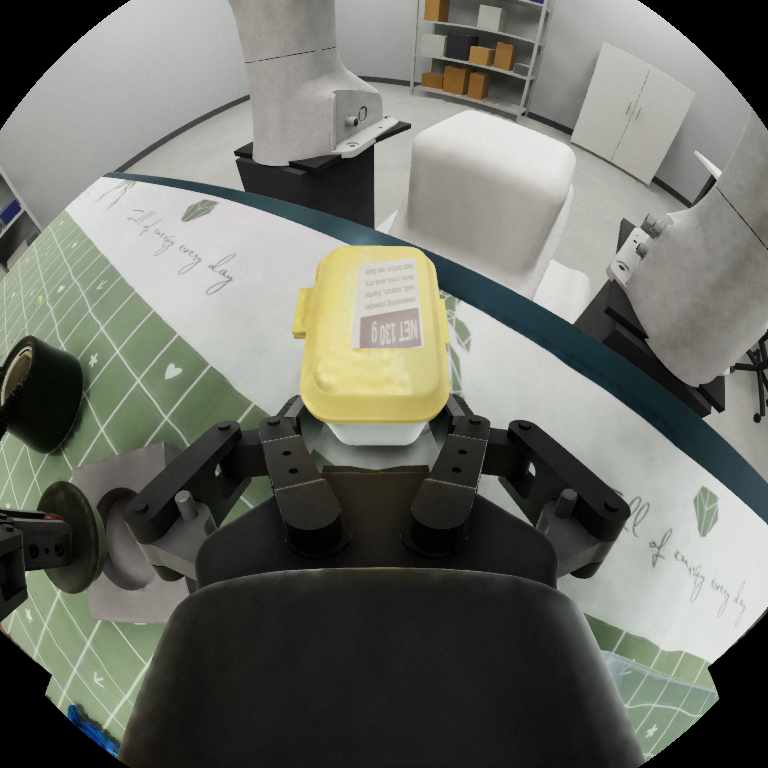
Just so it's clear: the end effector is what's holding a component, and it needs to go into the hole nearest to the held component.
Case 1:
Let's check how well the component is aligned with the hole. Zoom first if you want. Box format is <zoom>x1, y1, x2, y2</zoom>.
<zoom>30, 460, 220, 650</zoom>
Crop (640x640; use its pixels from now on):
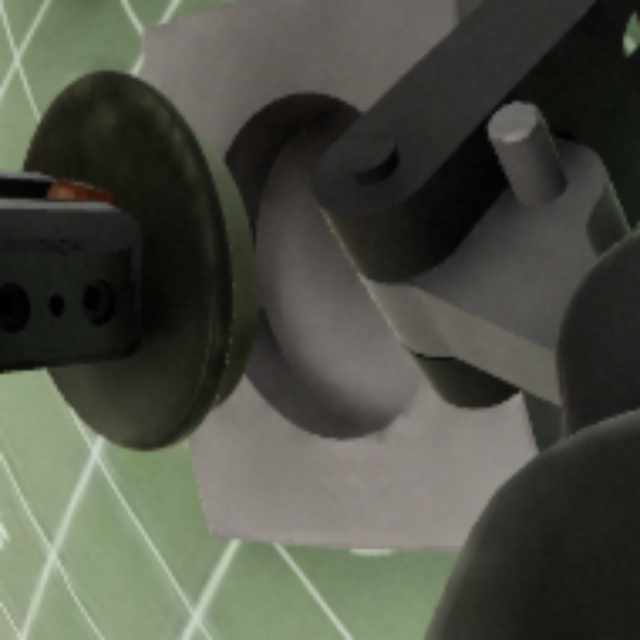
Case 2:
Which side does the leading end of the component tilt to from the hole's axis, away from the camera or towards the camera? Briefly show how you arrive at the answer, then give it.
If it were straight, the component would be seen about 53° from end-on
It's seen about 50° from end-on
Its tail end leans 53 - 50 = 3° towards the camera, so its leading end points away from the camera
So: Away
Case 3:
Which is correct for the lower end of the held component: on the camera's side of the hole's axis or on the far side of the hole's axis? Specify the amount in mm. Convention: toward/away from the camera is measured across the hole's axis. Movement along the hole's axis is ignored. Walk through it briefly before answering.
Leading end at (165, 265), hole at (310, 265)
Gap along the axis ≈ 27.9 mm
Pushed straight in, it lands at (276, 273)
Its miss has a component of 35.4 px away from the camera
Scale that way ≈ 3.54 px/mm
Offset = 35.4 / 3.54 = 10.0 mm
So: 10.0 mm to the far side
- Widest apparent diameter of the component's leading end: 302 px
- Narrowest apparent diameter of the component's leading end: 170 px
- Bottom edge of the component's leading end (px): (180, 414)
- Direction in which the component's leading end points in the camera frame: [-0.06, 0.43, 0.90]
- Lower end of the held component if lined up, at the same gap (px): (198, 257)
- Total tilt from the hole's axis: 2 deg
